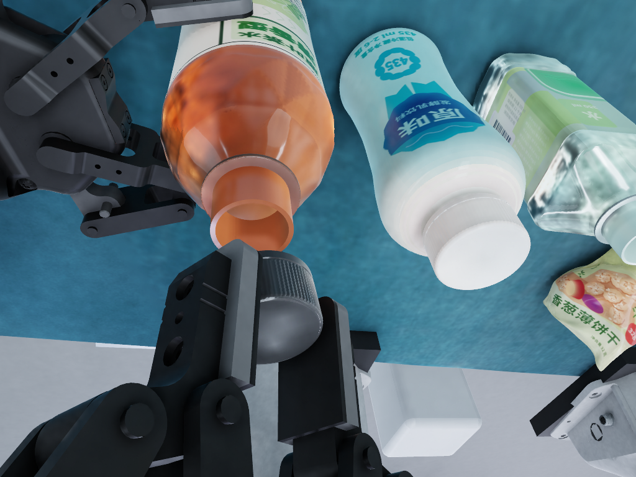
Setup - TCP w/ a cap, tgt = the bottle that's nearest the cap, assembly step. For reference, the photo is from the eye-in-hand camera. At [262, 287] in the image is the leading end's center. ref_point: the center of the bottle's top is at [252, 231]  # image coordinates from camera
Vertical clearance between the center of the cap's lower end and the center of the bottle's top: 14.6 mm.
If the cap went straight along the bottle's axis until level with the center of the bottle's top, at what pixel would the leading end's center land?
[260, 251]
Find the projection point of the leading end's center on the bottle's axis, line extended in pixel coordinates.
[253, 267]
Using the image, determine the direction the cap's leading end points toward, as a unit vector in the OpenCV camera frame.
[-0.20, -0.66, 0.72]
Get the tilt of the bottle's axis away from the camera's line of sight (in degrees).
43
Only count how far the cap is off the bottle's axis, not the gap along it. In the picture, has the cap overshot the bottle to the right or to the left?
It has overshot to the right.
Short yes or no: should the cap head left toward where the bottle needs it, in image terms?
Yes
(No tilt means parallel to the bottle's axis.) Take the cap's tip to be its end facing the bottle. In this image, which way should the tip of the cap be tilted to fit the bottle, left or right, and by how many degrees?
Right, 5 degrees
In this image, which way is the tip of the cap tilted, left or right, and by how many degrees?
Left, 5 degrees
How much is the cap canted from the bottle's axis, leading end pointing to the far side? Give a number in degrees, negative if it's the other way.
1
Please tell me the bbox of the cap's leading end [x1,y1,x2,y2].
[210, 249, 312, 319]
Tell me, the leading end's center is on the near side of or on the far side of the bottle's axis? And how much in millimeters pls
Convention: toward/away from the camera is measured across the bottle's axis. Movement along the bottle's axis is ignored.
9 mm to the far side
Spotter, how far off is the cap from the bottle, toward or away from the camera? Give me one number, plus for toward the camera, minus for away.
-9 mm
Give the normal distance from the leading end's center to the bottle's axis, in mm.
9
